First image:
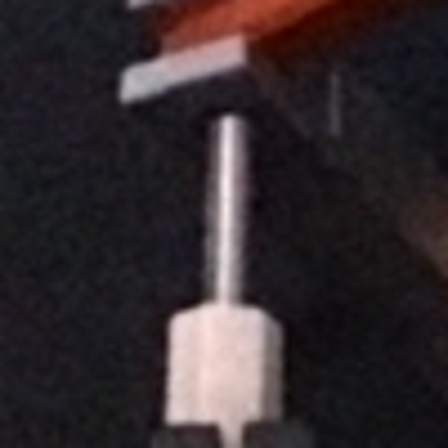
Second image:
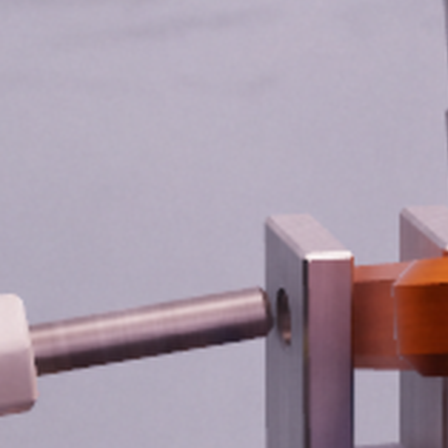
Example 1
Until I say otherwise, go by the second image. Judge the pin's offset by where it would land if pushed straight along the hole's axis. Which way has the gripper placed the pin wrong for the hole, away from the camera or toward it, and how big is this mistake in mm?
Toward the camera, 4.6 mm.
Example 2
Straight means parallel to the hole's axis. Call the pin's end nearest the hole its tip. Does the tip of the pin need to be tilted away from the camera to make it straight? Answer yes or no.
yes
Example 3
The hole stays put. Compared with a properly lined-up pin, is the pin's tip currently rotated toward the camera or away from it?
The tip is rotated 5° toward the camera.
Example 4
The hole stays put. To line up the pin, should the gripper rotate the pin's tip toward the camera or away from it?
Rotate the tip 5° away from the camera.
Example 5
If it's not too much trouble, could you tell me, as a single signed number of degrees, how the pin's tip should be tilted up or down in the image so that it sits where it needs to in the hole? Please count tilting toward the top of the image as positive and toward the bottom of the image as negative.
-6°
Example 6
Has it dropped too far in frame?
No
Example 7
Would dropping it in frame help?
Yes
